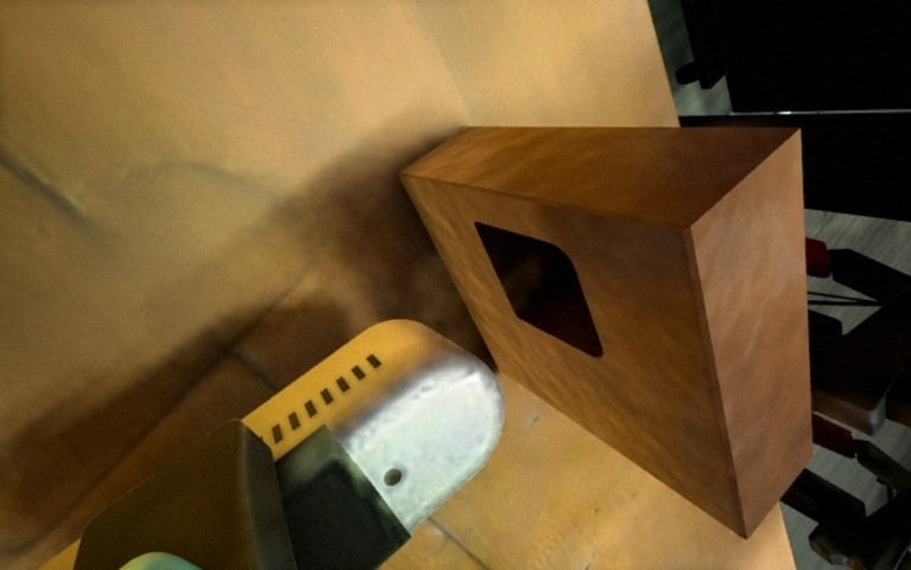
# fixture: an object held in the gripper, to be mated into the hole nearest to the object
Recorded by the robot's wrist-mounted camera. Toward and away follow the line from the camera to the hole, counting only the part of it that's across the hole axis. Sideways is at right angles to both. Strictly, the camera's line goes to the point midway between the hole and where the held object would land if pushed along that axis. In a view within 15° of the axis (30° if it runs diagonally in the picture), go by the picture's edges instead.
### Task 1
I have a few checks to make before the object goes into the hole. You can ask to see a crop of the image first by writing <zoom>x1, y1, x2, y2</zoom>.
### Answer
<zoom>150, 10, 710, 570</zoom>
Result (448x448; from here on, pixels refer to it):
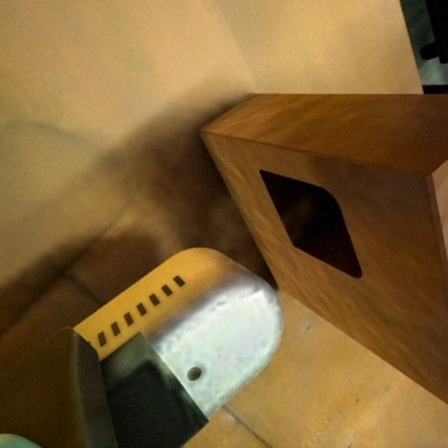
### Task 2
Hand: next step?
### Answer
Twist the object 8 deg clockwise, as seen from its back end. Move the object 1.6 mm up in the image and 1.8 mm toward the camera. Then push it straight in.
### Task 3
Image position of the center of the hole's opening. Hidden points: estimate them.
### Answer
[309, 223]
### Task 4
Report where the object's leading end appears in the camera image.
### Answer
[254, 278]
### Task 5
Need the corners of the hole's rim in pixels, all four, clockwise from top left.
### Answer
[257, 168], [334, 190], [366, 284], [292, 245]
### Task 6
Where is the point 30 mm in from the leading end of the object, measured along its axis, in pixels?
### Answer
[140, 371]
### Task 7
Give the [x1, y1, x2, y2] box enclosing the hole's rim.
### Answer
[257, 168, 366, 284]
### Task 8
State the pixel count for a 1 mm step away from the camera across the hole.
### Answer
1.8
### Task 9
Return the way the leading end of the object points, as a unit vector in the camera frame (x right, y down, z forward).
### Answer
[0.77, -0.57, 0.28]
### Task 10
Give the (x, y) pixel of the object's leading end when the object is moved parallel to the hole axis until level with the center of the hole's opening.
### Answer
[311, 230]
